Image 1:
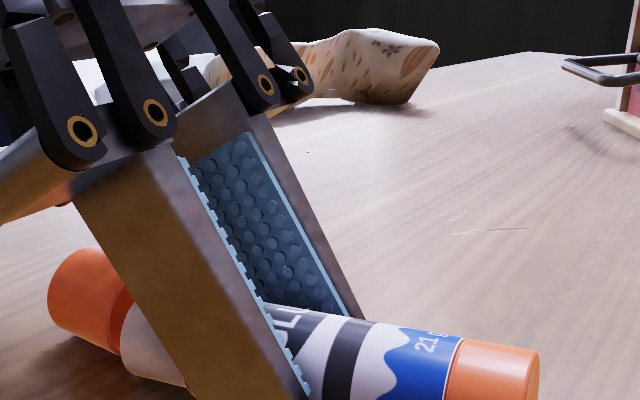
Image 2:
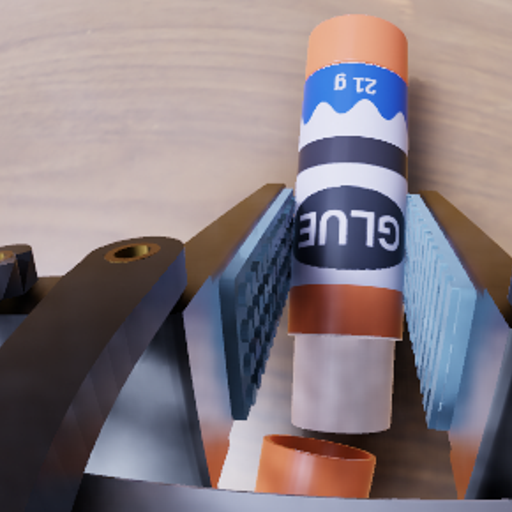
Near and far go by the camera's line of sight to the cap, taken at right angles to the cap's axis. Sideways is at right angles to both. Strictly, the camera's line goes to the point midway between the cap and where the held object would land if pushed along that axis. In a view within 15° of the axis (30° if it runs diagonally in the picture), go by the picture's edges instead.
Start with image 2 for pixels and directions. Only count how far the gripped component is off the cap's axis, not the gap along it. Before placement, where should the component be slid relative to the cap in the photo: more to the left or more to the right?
It should be slid more to the left.
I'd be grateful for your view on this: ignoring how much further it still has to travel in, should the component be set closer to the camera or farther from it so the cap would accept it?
closer
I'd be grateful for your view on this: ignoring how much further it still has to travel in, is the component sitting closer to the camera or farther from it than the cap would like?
farther
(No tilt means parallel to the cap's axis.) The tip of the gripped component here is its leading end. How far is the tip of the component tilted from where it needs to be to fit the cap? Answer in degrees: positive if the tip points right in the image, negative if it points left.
+8°
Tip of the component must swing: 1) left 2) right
1
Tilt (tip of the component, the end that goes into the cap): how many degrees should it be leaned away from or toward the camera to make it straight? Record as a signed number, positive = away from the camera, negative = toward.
-5°
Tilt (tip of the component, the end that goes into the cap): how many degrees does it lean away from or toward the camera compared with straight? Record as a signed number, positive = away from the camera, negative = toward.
5°
